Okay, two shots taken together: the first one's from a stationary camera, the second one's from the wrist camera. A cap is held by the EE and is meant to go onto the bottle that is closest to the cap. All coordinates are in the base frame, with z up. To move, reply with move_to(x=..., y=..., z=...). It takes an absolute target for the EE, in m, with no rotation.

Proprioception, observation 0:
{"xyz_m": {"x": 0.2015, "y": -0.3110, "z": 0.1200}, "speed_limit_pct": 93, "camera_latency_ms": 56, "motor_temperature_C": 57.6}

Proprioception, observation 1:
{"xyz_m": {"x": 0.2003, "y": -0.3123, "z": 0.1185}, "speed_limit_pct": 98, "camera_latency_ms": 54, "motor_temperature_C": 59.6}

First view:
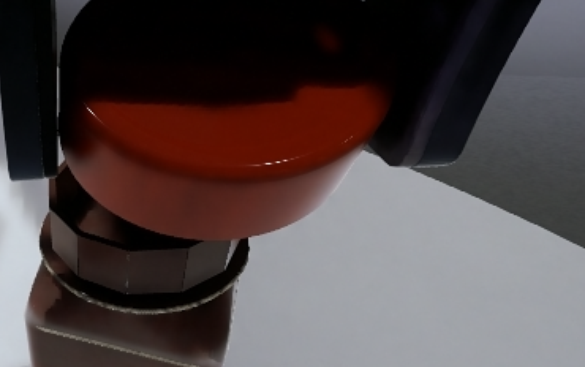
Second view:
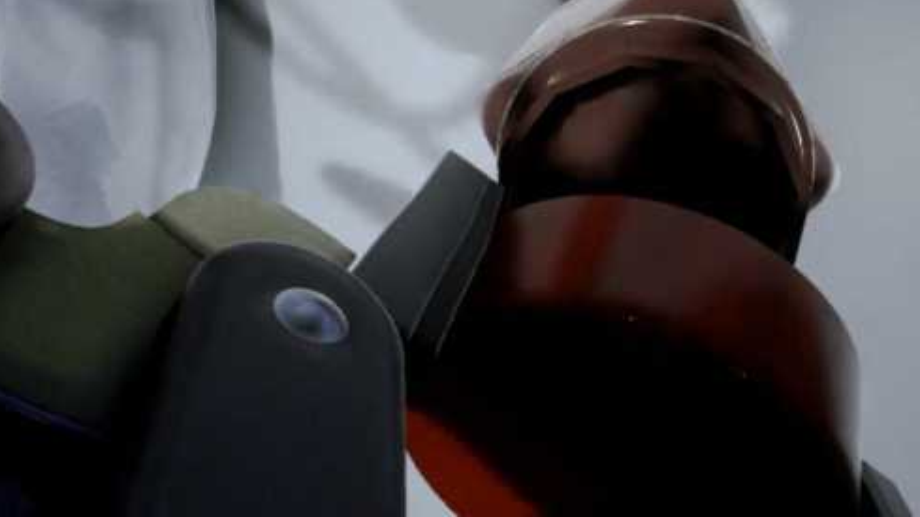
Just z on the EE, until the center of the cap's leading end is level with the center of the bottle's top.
move_to(x=0.2003, y=-0.3123, z=0.1005)

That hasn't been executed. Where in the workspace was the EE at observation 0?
{"x": 0.2015, "y": -0.3110, "z": 0.1200}
